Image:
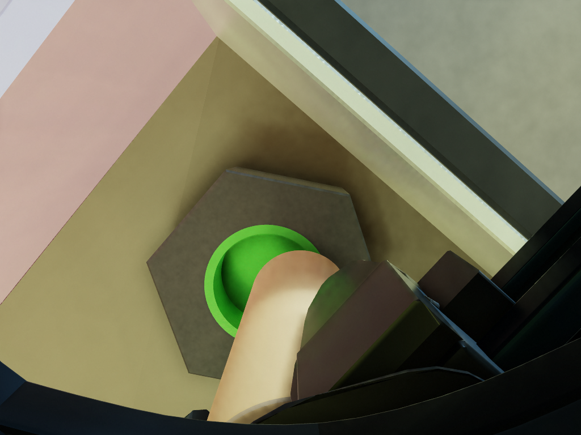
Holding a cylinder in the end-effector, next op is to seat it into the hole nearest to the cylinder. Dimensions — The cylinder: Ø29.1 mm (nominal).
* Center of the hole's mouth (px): [266, 286]
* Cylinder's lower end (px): [300, 298]
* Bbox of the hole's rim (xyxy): [213, 233, 320, 338]
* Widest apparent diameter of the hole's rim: 108 px
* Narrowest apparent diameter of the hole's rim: 104 px
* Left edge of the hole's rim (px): [213, 280]
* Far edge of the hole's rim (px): [261, 337]
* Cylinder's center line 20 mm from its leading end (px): [300, 320]
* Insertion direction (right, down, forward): [0.02, -0.13, 0.99]
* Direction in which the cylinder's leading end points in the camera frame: [0.01, -0.13, 0.99]
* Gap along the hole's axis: 13.5 mm
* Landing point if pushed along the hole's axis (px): [300, 286]
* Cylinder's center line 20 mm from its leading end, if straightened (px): [300, 321]
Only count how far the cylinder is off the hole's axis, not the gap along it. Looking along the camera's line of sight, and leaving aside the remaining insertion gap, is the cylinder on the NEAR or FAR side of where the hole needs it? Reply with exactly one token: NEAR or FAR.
NEAR
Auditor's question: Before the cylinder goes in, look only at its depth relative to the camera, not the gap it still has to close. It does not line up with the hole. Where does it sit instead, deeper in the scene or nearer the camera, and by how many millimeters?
Nearer the camera, 1.3 mm
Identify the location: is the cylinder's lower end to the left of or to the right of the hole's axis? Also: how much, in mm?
10.6 mm right
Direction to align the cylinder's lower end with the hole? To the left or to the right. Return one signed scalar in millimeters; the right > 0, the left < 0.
-10.6
